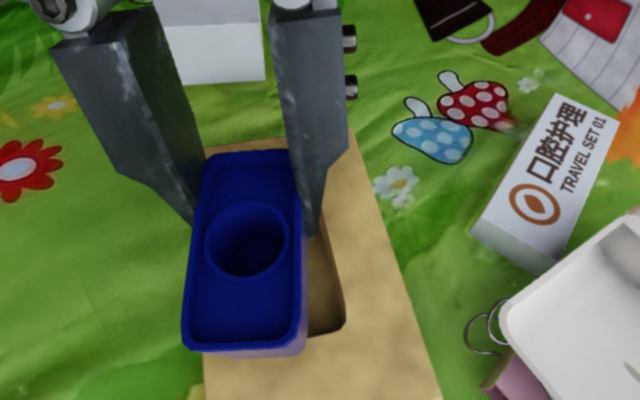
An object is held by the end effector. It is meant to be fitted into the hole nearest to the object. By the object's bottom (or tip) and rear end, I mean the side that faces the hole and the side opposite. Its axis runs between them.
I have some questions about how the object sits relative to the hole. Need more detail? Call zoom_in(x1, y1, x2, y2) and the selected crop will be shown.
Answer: zoom_in(90, 30, 460, 400)
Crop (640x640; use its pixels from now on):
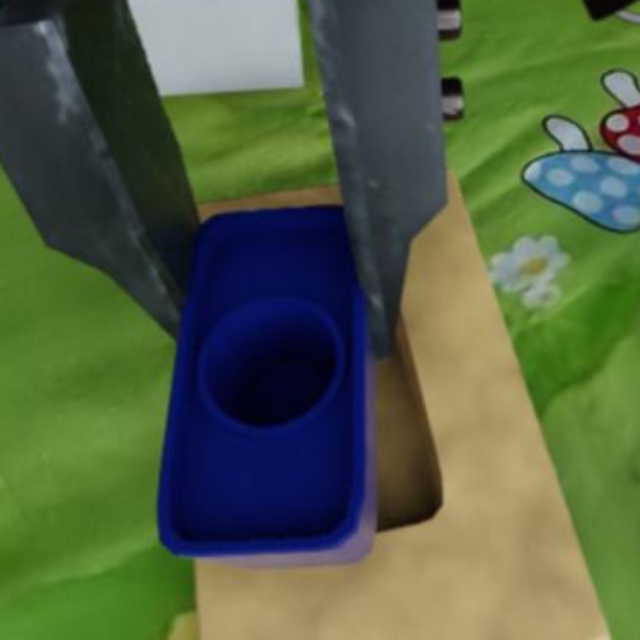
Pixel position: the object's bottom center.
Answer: [305, 416]
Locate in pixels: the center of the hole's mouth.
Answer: [341, 387]
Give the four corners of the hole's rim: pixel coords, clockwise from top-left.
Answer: [248, 280], [388, 258], [452, 516], [280, 553]
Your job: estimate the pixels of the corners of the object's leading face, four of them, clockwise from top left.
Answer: [245, 296], [374, 287], [380, 565], [222, 572]
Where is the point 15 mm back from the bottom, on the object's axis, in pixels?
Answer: [284, 383]
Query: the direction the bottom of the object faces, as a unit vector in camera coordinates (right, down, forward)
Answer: [0.08, 0.47, 0.88]
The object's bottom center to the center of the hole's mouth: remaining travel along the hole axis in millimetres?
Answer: 3.4 mm
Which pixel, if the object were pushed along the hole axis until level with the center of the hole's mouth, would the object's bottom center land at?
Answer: [307, 423]
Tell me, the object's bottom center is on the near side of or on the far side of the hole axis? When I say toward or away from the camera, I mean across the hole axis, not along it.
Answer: near side
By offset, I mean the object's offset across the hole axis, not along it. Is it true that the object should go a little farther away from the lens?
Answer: Yes
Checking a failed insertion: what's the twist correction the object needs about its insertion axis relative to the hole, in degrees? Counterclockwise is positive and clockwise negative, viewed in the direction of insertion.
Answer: 10°
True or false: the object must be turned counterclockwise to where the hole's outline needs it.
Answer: True
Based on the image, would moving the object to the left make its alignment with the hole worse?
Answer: Yes
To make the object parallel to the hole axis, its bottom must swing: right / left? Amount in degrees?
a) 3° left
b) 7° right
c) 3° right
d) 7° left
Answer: d
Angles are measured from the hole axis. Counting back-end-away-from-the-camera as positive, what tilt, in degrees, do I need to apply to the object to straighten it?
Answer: 2 degrees
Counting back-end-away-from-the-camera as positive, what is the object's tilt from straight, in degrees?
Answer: -2 degrees
